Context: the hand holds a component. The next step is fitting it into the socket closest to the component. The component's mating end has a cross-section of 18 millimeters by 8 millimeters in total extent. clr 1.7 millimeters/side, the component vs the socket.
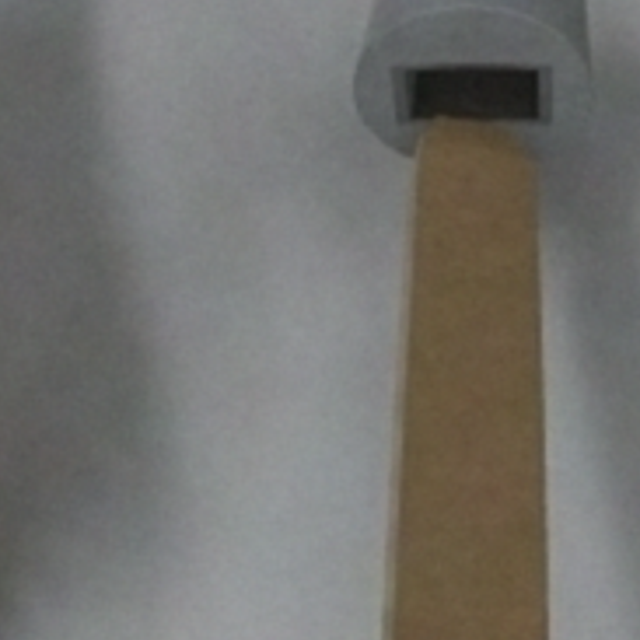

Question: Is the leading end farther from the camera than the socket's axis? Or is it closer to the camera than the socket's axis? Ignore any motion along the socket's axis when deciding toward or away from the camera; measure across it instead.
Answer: farther
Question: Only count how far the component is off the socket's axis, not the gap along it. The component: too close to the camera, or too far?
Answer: Too far
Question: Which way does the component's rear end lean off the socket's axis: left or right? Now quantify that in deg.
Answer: right, 1°
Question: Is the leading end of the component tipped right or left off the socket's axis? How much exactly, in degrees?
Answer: left, 1°
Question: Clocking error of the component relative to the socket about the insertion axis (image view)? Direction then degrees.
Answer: CW 16 deg
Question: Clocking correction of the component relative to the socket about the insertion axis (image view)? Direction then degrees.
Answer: CCW 16 deg
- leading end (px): (472, 126)
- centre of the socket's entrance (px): (472, 94)
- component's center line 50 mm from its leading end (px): (469, 299)
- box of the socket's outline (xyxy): [403, 70, 540, 119]
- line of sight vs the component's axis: 33°
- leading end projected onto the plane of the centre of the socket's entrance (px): (473, 111)
